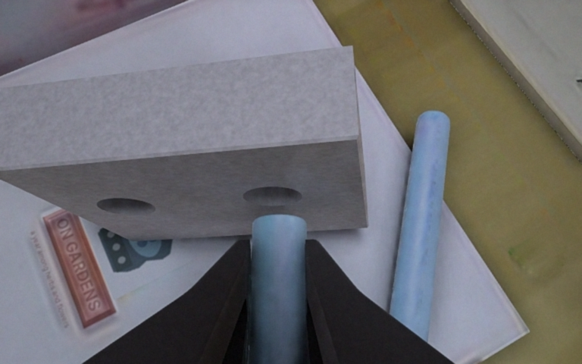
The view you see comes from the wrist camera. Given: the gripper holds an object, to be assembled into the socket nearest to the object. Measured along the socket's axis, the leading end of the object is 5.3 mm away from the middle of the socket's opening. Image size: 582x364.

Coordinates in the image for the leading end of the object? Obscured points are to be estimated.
[279, 221]
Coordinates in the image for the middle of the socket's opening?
[272, 196]
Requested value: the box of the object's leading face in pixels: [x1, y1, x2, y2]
[252, 214, 306, 229]
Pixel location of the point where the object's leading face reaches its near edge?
[279, 213]
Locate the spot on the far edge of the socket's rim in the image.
[272, 205]
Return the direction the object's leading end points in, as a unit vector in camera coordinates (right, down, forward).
[0.00, -0.93, 0.36]
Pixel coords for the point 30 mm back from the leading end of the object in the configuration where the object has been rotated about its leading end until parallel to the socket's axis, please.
[279, 346]
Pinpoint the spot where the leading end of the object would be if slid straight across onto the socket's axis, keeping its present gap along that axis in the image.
[272, 217]
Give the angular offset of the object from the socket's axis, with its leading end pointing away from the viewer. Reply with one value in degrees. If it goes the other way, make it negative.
0
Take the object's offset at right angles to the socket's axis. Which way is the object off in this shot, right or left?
It's off to the right.
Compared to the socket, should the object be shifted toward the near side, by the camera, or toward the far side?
Toward the near side, 4.2 mm.
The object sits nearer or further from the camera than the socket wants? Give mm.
Further, 4.2 mm.
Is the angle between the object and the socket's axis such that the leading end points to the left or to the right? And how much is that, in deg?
Right, 1°
